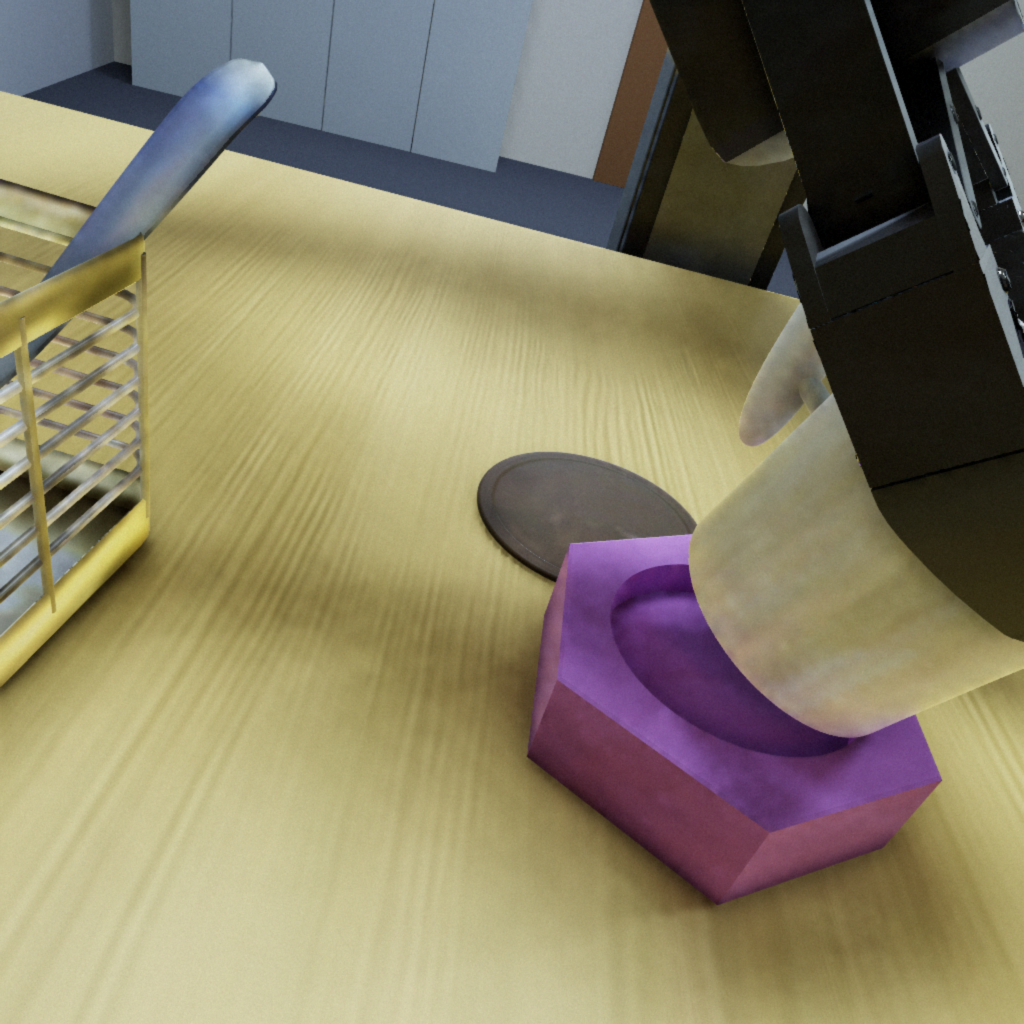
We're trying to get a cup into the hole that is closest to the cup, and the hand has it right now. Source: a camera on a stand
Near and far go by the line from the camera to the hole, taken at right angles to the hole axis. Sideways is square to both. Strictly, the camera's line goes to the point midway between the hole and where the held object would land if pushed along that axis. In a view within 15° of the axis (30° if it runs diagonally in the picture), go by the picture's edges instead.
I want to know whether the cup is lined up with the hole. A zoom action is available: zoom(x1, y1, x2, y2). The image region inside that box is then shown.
zoom(484, 440, 1024, 980)
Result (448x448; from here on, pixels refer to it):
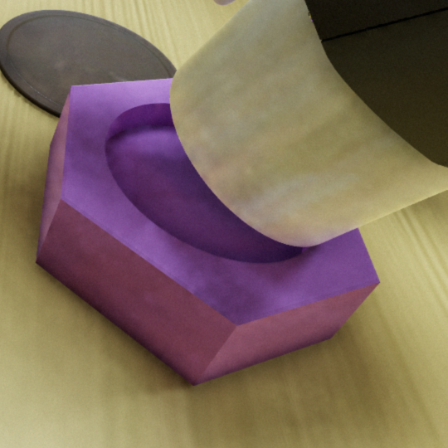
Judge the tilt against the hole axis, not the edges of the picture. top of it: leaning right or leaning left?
right
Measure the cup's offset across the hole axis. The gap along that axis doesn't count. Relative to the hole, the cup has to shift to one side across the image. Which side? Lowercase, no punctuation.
left
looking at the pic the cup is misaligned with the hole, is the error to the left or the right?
to the right
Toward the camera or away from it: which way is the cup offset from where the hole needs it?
Away
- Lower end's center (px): [253, 147]
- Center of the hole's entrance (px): [210, 173]
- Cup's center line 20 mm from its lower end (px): [295, 118]
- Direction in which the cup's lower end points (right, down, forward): [-0.51, 0.58, 0.64]
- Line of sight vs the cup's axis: 59.8°
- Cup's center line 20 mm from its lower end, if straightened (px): [278, 105]
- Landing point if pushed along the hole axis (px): [237, 173]
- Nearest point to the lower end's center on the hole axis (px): [225, 146]
